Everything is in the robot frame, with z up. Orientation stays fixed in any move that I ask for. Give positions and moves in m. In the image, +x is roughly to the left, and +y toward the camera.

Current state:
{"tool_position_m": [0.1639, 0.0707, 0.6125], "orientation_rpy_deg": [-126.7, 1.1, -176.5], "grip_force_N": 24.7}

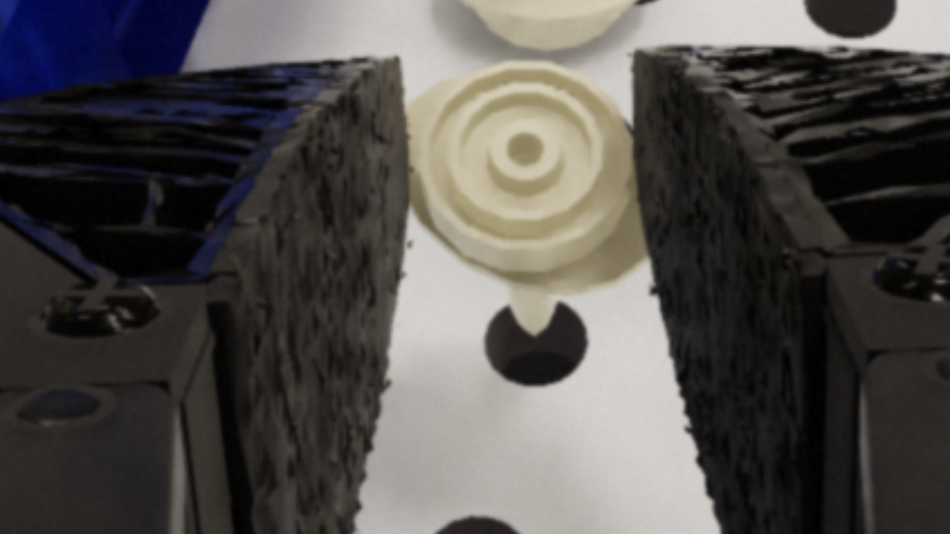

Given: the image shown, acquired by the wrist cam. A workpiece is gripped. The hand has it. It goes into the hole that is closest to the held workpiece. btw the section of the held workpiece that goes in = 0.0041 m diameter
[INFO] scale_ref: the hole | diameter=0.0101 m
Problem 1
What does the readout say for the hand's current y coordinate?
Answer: 0.0707 m
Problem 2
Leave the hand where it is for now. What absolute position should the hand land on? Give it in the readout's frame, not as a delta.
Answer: [0.1639, 0.0707, 0.6125]
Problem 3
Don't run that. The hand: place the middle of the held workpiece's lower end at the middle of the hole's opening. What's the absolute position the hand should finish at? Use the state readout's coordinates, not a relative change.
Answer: [0.1638, 0.0708, 0.6117]
